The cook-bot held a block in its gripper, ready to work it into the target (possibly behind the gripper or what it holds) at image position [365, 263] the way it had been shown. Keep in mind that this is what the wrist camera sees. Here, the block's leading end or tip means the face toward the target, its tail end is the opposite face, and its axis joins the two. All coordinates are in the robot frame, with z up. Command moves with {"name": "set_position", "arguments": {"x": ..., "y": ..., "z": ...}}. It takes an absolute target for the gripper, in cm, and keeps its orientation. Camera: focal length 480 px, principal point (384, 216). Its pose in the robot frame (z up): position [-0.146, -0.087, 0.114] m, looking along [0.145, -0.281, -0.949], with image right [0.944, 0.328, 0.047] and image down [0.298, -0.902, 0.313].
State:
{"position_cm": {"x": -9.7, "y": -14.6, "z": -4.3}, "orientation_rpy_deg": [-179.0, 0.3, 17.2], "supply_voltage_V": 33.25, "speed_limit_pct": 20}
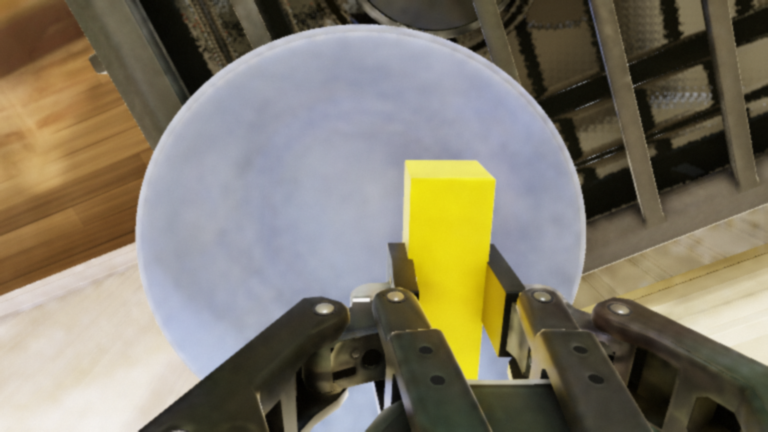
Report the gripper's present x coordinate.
-9.7 cm
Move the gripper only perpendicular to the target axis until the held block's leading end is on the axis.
{"name": "set_position", "arguments": {"x": -12.2, "y": -15.4, "z": -4.3}}
